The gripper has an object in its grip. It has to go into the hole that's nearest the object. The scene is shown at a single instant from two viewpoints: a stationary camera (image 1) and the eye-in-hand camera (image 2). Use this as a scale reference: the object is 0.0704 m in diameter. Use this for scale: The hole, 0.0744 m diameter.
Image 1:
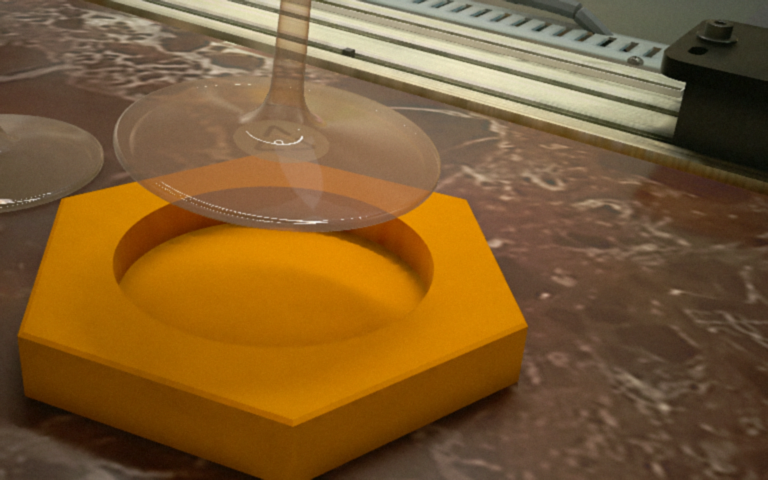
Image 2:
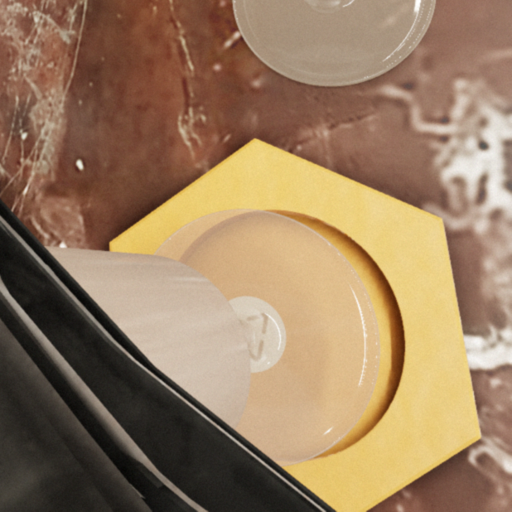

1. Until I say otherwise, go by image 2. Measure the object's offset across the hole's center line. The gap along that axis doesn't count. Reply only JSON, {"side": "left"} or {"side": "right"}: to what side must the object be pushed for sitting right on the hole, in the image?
{"side": "right"}
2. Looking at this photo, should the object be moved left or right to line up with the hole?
It should be moved right.
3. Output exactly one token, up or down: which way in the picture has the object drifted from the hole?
down
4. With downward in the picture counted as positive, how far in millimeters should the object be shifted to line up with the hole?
-2 mm
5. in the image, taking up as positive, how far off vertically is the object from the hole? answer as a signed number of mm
-2 mm
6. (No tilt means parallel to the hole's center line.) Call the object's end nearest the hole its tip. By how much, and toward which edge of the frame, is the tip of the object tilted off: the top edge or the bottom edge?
5° toward the top edge
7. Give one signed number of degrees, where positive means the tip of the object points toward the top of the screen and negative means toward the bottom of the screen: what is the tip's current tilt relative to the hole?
5
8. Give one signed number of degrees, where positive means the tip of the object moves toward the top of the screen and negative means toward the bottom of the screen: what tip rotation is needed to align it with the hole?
-5
